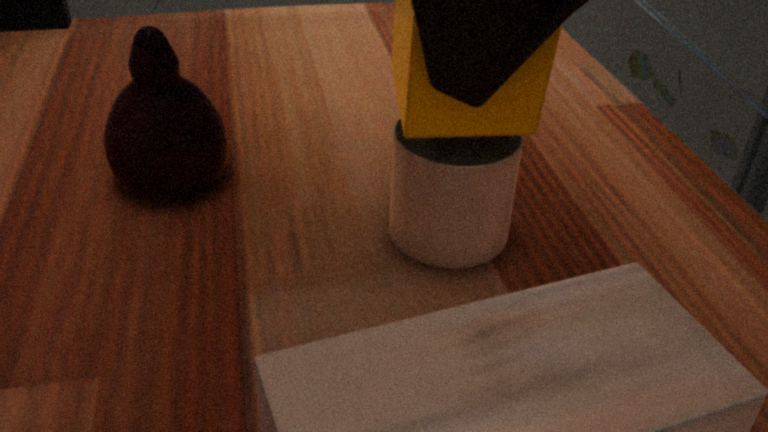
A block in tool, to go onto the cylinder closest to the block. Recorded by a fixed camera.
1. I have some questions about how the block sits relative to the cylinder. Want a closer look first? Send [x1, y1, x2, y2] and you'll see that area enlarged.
[340, 0, 590, 250]
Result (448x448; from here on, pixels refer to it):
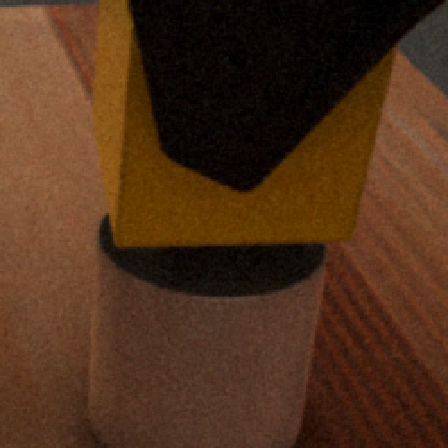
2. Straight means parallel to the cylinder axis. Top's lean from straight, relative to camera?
9° toward the camera.
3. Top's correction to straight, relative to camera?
9° away from the camera.
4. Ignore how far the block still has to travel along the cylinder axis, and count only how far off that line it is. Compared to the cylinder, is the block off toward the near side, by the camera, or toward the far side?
Toward the far side, 2.3 mm.
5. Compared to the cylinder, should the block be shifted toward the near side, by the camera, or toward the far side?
Toward the near side, 2.3 mm.
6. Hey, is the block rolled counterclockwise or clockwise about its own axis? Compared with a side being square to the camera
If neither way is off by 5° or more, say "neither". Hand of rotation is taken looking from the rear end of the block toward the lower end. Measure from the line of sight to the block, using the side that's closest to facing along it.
counterclockwise
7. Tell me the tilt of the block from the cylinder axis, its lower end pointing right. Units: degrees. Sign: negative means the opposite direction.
-2
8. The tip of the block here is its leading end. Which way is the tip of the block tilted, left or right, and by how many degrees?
Left, 2 degrees
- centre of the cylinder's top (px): x=211, y=236
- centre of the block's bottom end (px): x=215, y=179
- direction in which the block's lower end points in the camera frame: [-0.04, 0.71, 0.70]
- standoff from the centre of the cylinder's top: 7.2 mm
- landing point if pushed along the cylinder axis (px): x=210, y=228
